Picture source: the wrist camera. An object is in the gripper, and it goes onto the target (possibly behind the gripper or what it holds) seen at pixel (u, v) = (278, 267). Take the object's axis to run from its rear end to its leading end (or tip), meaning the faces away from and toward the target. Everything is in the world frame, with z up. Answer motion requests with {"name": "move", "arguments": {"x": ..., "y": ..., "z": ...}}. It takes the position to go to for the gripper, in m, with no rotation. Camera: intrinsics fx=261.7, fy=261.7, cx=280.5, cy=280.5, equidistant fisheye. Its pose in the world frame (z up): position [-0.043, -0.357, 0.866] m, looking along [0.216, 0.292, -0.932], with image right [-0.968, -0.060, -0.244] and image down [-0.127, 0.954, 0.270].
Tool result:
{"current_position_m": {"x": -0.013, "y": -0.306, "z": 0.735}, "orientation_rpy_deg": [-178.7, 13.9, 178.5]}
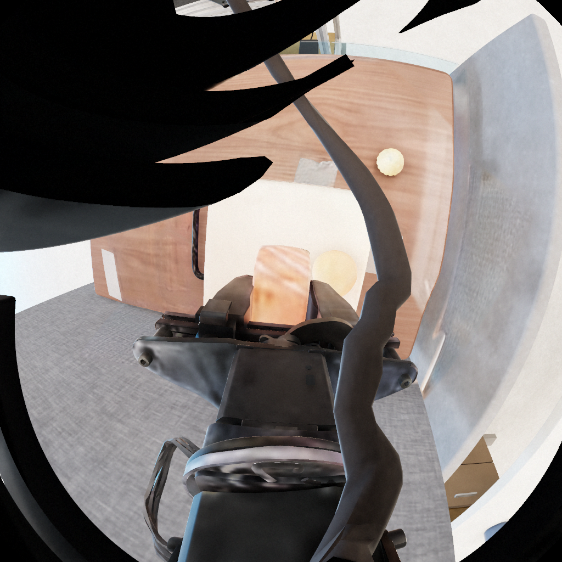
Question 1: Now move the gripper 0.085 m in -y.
{"name": "move", "arguments": {"x": -0.013, "y": -0.391, "z": 0.735}}
